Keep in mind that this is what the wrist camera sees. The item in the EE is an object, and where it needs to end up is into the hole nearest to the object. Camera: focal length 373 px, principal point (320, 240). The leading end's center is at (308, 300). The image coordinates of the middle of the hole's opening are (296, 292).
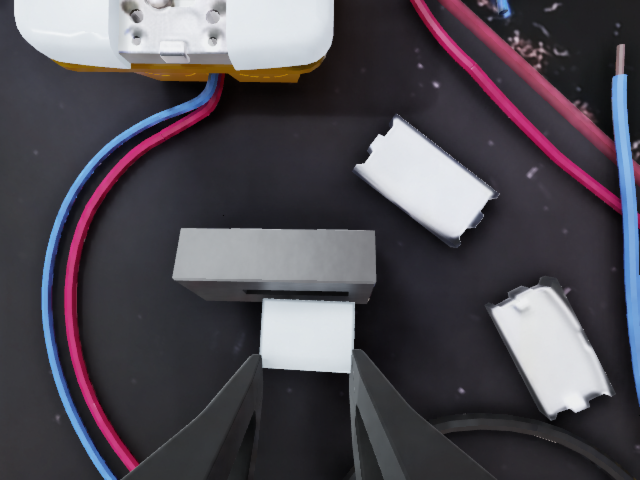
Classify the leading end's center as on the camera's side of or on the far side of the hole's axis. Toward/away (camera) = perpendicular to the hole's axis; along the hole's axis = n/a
Far side
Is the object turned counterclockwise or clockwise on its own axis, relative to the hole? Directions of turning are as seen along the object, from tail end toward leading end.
Counterclockwise
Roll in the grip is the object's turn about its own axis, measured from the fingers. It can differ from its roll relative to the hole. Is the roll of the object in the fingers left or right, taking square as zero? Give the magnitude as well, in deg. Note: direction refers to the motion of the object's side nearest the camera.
Left, 8.4°
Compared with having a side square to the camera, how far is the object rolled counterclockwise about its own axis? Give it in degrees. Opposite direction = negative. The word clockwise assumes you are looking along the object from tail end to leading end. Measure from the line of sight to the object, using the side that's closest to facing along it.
8.3
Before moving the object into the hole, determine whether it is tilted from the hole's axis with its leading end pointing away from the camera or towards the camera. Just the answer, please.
Towards
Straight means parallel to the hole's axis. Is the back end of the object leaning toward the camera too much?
No
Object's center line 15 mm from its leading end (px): (306, 352)
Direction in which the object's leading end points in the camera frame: [0.04, -0.99, 0.14]
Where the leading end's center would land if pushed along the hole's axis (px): (308, 295)
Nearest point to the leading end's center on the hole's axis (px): (295, 298)
